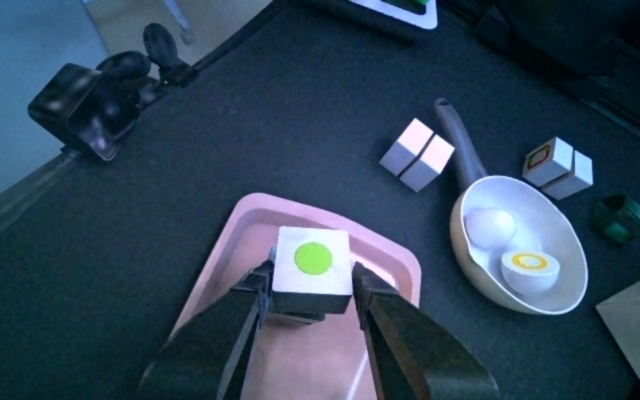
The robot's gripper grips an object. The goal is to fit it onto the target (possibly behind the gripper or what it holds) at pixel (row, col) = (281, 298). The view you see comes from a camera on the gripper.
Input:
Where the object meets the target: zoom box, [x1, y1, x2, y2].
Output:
[220, 210, 370, 360]
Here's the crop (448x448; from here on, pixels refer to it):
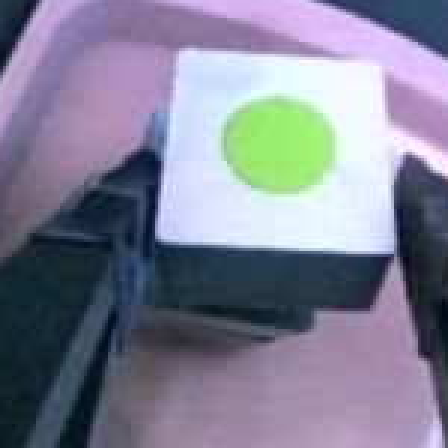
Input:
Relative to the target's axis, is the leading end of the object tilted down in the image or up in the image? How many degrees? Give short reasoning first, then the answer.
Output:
Leading end at x=268, y=208
20 mm back along its center line: x=278, y=147
If it were straight, that would be at x=298, y=184
The difference has a component of 37.5 px up in the image
At about 6.13 px/mm, that's 37.5 / 6.13 = 6.1 mm
Its back end leans asin(6.1 / 20) = 18° that way, so its leading end points down in the image
=> Down, 18 deg
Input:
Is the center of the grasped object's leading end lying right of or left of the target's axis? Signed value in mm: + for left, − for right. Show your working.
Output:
Leading end at x=268, y=208, target at x=233, y=214
Gap along the axis ≈ 11.7 mm
Pushed straight on, it lands at x=254, y=220
Its miss has a component of 21.4 px right
Scale that way ≈ 5.15 px/mm
Offset = 21.4 / 5.15 = 4.2 mm
=> -4.2
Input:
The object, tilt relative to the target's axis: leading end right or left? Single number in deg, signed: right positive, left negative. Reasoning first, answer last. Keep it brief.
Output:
Leading end at x=268, y=208
20 mm back along its center line: x=278, y=147
If it were straight, that would be at x=298, y=184
The difference has a component of 17.8 px left
At about 5.98 px/mm, that's 17.8 / 5.98 = 3.0 mm
Its back end leans asin(3.0 / 20) = 9° that way, so its leading end points right
=> 9
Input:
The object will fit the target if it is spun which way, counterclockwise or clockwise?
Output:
clockwise
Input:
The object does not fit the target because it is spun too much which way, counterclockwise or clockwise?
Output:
counterclockwise
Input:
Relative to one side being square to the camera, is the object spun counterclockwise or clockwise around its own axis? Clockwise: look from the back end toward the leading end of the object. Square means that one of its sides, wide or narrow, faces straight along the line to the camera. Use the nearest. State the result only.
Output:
Counterclockwise
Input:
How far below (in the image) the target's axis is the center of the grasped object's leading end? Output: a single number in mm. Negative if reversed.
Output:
0.8
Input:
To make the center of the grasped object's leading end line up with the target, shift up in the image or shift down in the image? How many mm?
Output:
Up, 0.8 mm
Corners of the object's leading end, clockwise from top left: x=176, y=116, x=364, y=128, x=375, y=314, x=154, y=304
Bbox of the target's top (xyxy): [113, 102, 336, 334]
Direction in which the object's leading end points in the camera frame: [-0.11, 0.69, 0.72]
